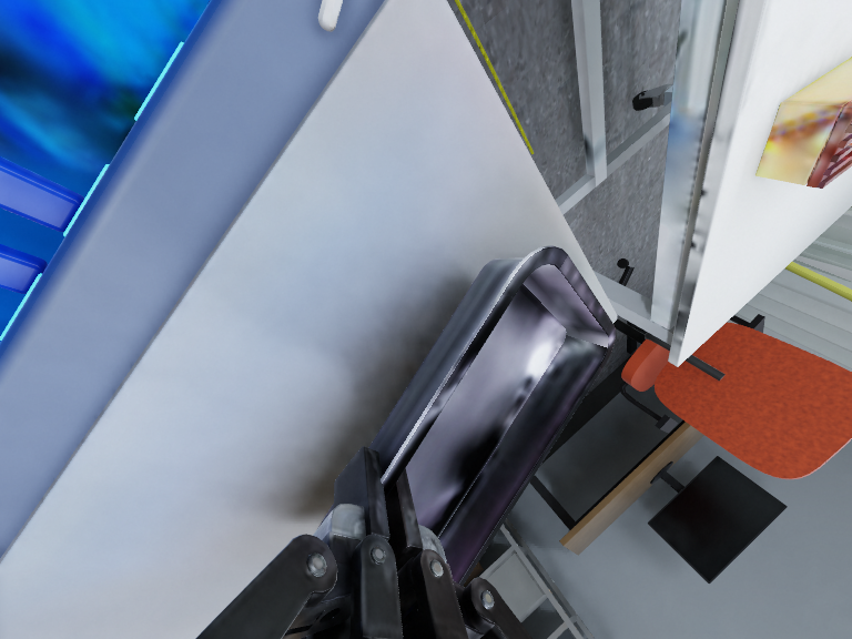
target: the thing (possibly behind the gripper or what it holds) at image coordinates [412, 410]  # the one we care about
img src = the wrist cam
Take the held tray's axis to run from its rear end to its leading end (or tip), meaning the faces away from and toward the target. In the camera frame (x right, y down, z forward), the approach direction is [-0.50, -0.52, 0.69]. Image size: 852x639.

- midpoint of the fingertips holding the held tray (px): (368, 470)
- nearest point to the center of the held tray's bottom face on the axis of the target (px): (441, 454)
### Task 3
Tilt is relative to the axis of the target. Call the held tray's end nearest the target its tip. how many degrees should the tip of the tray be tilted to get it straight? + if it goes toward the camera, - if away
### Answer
+5°
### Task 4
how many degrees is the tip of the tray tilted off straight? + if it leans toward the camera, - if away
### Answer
-5°
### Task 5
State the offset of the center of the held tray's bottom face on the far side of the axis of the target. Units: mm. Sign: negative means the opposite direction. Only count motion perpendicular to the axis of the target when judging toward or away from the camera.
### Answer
+1.4
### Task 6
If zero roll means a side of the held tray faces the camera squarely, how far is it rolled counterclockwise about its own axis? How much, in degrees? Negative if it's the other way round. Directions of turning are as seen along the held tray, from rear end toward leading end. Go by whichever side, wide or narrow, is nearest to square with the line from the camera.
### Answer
+24
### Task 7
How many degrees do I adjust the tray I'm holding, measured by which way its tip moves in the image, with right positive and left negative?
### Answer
8°
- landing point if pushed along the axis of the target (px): (399, 421)
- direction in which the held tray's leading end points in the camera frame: [-0.58, -0.38, 0.72]
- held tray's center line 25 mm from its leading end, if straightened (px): (453, 508)
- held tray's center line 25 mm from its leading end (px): (457, 502)
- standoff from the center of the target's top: 33.1 mm
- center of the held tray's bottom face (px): (427, 466)
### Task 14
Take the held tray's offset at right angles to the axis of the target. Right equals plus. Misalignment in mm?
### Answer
-9.5 mm
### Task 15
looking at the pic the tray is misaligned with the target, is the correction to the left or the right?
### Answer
to the right
